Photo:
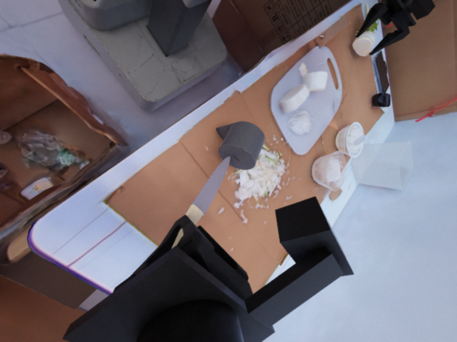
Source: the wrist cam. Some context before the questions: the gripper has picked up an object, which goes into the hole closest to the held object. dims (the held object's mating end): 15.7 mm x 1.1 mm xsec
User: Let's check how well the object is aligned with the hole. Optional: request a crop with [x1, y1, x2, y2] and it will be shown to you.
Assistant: [180, 120, 280, 220]
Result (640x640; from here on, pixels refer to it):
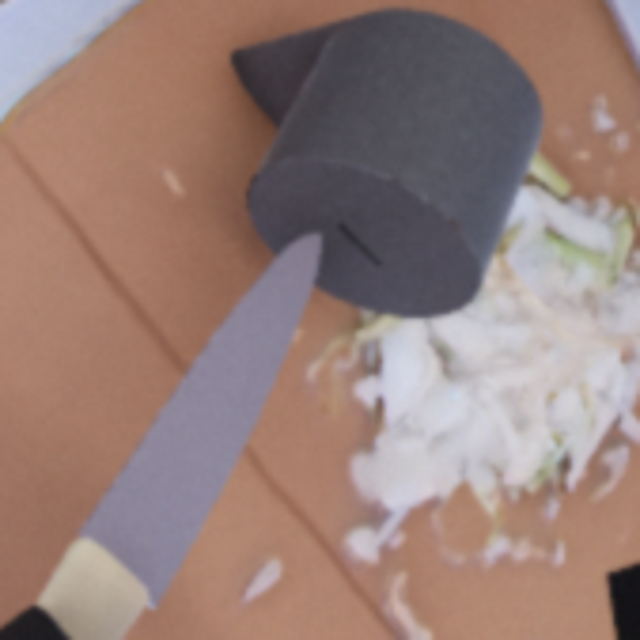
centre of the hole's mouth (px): (360, 245)
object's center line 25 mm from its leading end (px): (278, 301)
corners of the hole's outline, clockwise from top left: (336, 225), (342, 224), (383, 265), (378, 266)
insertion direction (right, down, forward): [0.39, -0.81, 0.44]
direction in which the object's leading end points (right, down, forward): [0.39, -0.69, 0.62]
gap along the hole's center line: 3.4 mm
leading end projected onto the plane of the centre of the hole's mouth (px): (324, 223)

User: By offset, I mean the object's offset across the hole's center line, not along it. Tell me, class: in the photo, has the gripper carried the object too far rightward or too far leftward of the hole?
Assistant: It has carried it too far leftward.

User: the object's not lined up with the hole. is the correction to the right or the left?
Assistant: to the right

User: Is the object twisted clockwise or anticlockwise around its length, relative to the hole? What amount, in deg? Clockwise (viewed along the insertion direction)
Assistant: Can't tell exactly from this view: probably between 6.0° clockwise and 22.0° anticlockwise. I'd look again from closer, or from another side.

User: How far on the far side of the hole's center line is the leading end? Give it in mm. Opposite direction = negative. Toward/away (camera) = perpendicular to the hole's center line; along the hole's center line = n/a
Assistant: -1.7

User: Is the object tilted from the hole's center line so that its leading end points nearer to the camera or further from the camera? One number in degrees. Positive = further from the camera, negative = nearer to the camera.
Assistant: 12.2
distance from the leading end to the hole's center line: 10.7 mm
